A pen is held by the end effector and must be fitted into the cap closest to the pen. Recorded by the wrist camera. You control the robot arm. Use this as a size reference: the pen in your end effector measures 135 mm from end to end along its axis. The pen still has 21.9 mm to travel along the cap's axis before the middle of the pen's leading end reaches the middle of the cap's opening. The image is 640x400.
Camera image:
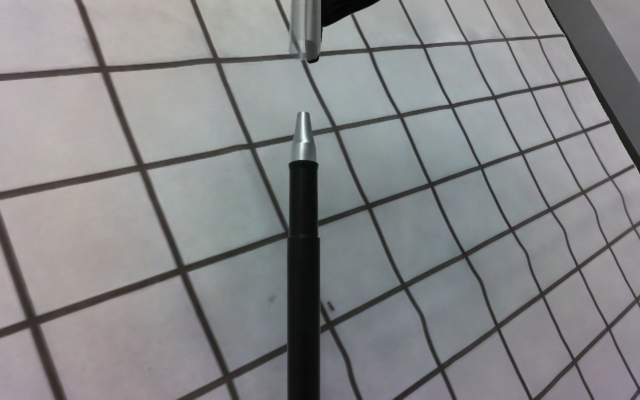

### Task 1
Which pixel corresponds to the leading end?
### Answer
(303, 112)
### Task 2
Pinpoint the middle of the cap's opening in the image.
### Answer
(304, 50)
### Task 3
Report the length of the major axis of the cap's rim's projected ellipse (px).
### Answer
29 px
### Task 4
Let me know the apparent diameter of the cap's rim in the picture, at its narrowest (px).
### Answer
20 px
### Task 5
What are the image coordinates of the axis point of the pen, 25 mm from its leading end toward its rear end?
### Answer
(303, 196)
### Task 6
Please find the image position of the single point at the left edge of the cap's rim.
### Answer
(289, 50)
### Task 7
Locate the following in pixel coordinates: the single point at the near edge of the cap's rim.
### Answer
(304, 40)
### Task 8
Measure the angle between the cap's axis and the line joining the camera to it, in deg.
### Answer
49°
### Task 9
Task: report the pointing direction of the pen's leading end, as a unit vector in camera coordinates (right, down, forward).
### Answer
[-0.01, -0.98, 0.19]
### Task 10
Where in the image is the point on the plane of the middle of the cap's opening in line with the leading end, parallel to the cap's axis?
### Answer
(304, 54)
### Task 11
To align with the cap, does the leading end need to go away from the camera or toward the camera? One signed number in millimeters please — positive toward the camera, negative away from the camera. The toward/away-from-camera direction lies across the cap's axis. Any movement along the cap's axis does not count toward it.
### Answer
1.6
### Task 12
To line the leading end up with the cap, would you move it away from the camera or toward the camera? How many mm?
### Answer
Toward, 1.6 mm
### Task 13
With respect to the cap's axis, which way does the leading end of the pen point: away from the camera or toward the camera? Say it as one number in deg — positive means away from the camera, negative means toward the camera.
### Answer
-15
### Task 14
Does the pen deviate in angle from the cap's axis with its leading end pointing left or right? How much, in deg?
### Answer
Left, 1°
